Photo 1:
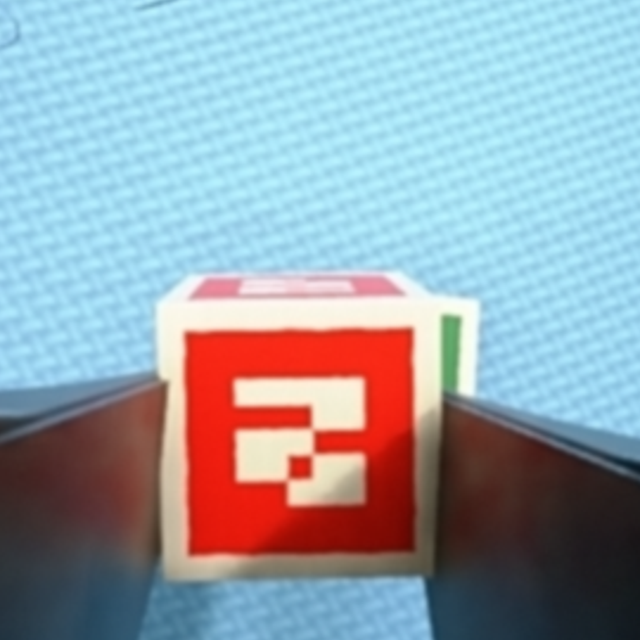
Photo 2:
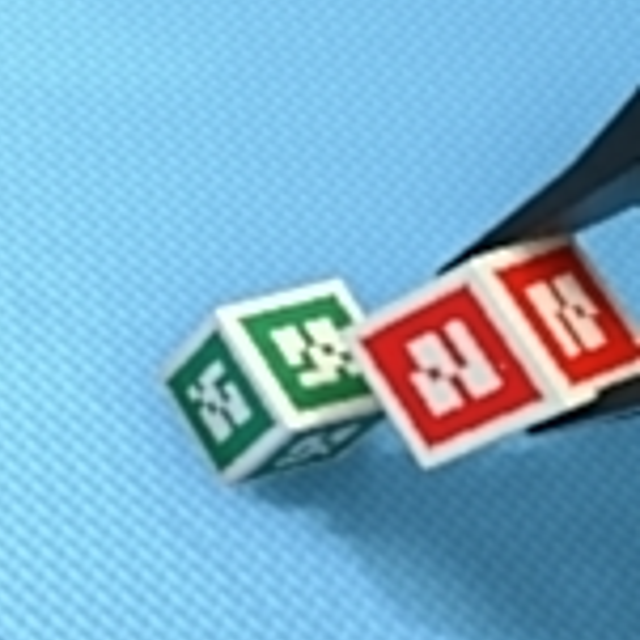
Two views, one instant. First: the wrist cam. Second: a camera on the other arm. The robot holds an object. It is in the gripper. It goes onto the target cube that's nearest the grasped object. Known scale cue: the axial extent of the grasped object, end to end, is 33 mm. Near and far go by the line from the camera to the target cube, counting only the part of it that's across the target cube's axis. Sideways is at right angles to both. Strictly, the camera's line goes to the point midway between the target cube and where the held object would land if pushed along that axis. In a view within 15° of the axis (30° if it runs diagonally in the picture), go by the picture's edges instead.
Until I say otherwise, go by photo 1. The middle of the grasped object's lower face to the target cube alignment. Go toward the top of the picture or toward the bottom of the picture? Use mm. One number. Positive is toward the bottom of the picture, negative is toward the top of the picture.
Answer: -0.1
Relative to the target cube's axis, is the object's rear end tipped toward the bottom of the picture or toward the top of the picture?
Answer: down
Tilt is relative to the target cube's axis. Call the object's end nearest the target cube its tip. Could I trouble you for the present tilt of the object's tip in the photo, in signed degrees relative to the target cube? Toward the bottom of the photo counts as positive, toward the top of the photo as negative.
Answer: -13°
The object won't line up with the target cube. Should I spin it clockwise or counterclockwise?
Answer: Spin it 8° clockwise.
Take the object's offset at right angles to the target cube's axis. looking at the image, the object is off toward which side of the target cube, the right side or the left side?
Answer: the left side
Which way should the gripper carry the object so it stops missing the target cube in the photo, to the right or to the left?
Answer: It should carry it to the right.
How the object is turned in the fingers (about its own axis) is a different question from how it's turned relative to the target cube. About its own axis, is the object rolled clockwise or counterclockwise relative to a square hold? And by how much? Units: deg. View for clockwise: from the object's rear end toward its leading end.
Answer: 5 deg counterclockwise
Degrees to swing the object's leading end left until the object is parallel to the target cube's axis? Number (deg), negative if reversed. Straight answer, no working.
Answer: 9
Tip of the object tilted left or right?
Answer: Right
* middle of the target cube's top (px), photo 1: (388, 379)
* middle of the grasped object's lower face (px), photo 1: (296, 379)
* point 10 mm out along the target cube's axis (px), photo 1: (405, 379)
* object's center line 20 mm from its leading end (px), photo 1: (298, 413)
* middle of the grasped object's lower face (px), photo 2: (427, 382)
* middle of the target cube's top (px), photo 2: (316, 352)
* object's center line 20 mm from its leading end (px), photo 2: (512, 342)
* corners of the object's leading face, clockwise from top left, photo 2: (336, 333), (431, 300), (517, 431), (423, 469)
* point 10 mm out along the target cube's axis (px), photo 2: (340, 329)
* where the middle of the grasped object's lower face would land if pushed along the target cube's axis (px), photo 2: (374, 425)
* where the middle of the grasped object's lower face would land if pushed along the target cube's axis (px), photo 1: (276, 380)
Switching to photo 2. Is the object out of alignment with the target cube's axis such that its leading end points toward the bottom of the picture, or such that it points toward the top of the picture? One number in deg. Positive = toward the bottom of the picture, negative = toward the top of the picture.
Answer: -12
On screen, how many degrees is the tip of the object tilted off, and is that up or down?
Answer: 12°, up
